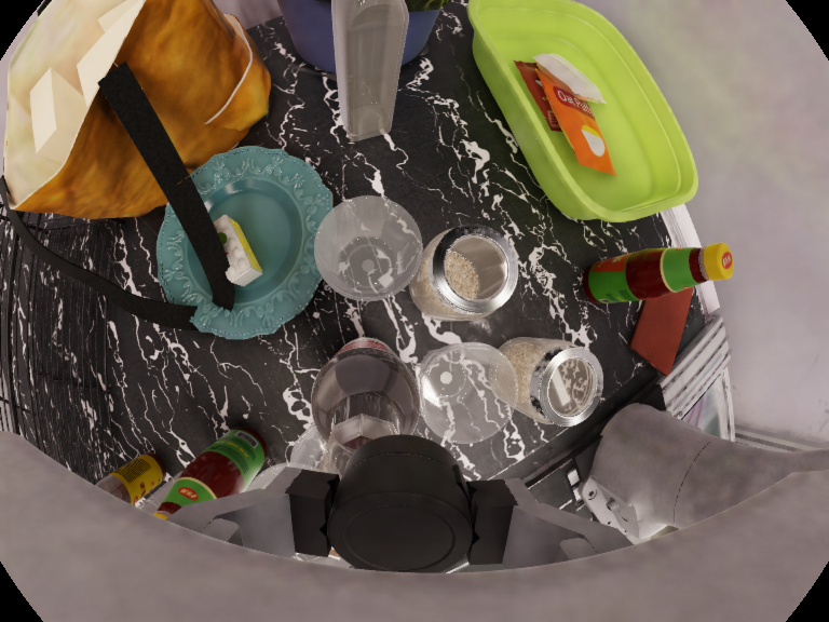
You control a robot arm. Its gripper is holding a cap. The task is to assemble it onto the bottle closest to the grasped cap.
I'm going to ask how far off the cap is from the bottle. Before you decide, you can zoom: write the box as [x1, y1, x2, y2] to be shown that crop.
[230, 300, 500, 570]
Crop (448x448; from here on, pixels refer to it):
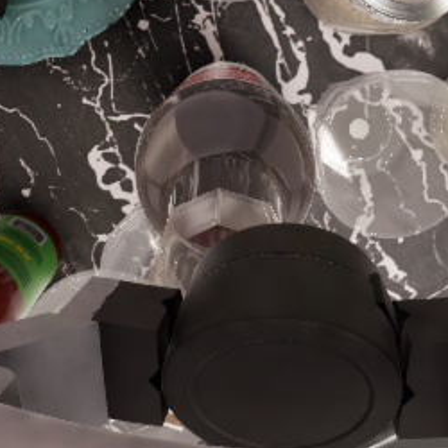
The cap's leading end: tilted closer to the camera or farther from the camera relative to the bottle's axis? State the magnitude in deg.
12 degrees closer
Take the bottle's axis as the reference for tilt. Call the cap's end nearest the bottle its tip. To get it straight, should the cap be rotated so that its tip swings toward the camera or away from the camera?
Away from the camera
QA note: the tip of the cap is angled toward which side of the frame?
Right
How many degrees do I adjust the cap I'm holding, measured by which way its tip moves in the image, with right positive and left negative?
-9°
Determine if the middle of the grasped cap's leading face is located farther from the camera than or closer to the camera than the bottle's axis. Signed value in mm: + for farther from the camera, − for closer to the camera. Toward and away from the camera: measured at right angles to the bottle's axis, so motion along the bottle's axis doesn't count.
0
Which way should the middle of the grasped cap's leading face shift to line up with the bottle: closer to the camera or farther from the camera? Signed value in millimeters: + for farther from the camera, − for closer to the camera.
0
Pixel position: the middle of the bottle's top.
(224, 291)
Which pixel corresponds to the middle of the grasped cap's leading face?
(287, 300)
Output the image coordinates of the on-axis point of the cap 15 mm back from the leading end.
(283, 362)
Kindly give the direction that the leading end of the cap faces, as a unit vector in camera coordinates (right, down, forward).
[0.01, -0.19, 0.98]
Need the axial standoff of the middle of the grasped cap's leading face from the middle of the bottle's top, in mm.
7
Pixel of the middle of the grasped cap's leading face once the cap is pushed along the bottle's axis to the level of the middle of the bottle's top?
(282, 283)
